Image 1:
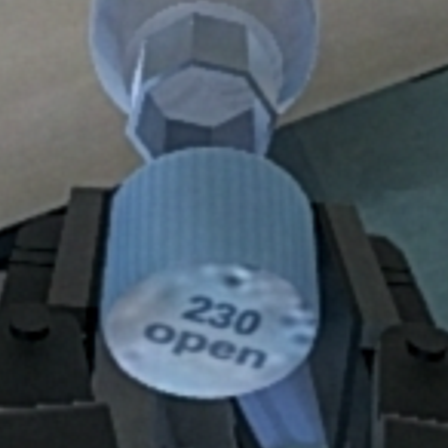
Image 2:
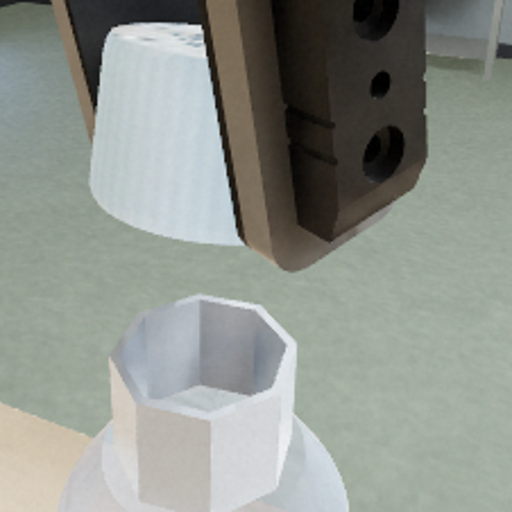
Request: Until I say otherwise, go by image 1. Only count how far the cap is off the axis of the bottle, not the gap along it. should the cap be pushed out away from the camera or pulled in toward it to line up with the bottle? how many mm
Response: pulled in toward the camera, 2.2 mm

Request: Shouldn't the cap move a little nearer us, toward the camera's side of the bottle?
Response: Yes

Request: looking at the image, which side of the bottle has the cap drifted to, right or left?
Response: right

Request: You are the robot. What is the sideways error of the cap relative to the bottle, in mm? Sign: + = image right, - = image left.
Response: +1.6 mm

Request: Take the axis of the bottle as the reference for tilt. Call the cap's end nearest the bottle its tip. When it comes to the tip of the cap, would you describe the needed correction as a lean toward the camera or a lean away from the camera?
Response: Away

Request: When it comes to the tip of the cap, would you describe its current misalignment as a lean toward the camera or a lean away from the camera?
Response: Toward

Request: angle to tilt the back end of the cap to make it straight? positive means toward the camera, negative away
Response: +8°
